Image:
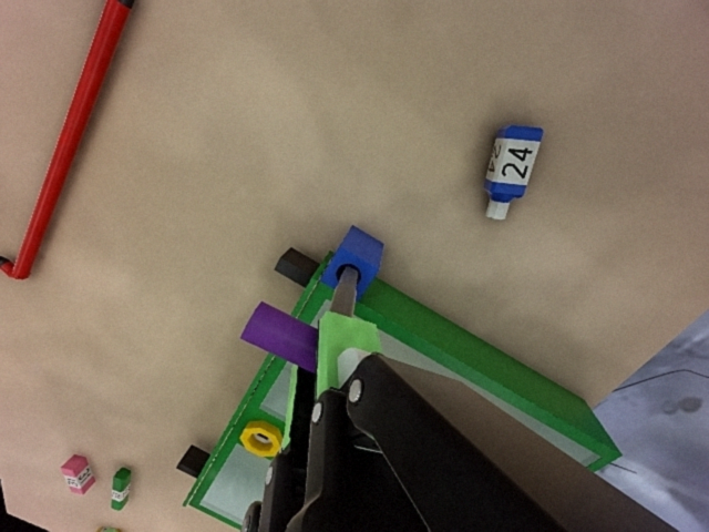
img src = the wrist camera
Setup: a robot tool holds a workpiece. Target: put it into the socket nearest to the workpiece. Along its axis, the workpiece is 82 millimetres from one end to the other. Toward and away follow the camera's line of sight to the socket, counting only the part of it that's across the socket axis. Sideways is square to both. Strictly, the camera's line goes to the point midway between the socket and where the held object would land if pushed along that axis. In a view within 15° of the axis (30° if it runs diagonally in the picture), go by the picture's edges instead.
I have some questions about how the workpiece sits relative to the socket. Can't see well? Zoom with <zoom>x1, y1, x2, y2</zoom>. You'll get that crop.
<zoom>310, 210, 430, 330</zoom>
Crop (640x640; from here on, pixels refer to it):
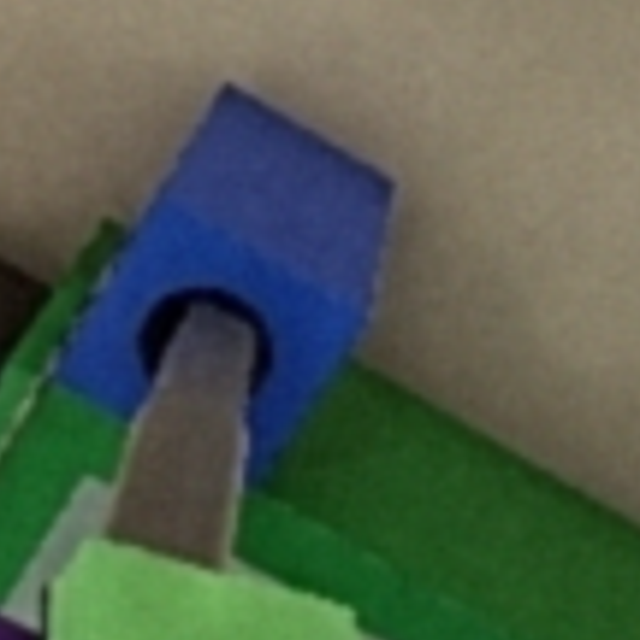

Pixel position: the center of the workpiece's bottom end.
(212, 332)

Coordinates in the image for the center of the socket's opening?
(205, 349)

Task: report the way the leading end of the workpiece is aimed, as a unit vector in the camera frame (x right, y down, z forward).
[0.09, -0.44, 0.90]

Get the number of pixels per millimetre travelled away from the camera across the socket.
7.6

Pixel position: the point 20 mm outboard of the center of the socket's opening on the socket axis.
(173, 428)

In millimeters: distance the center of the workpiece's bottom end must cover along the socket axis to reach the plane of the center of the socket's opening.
2 mm

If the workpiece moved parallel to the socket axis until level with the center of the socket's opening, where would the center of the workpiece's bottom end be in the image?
(214, 326)

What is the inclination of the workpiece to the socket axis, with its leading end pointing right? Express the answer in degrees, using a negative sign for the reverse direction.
-4

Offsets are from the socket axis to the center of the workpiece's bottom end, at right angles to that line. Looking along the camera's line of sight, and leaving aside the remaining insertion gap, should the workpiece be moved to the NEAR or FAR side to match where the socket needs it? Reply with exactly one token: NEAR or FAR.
FAR
